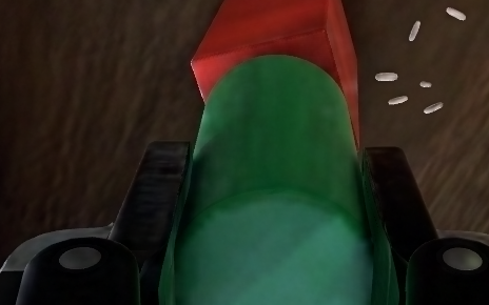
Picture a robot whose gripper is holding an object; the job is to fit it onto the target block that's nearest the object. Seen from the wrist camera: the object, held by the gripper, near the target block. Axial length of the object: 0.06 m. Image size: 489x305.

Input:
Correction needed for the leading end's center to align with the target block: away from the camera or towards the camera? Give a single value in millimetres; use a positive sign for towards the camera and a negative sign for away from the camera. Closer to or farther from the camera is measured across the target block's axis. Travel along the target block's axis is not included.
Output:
0.0
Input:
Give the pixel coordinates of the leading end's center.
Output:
(277, 119)
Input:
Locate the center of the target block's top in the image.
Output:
(276, 108)
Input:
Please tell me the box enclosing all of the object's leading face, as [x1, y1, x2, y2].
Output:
[204, 52, 348, 182]
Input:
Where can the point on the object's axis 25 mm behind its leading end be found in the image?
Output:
(276, 175)
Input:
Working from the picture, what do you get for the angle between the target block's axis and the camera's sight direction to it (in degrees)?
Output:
23
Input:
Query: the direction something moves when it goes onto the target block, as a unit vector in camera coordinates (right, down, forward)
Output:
[-0.04, -0.36, 0.93]
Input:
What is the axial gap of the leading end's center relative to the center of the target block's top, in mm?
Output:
5.8
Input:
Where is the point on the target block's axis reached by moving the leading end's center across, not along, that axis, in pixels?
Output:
(274, 119)
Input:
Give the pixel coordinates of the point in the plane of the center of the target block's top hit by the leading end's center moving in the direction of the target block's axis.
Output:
(279, 108)
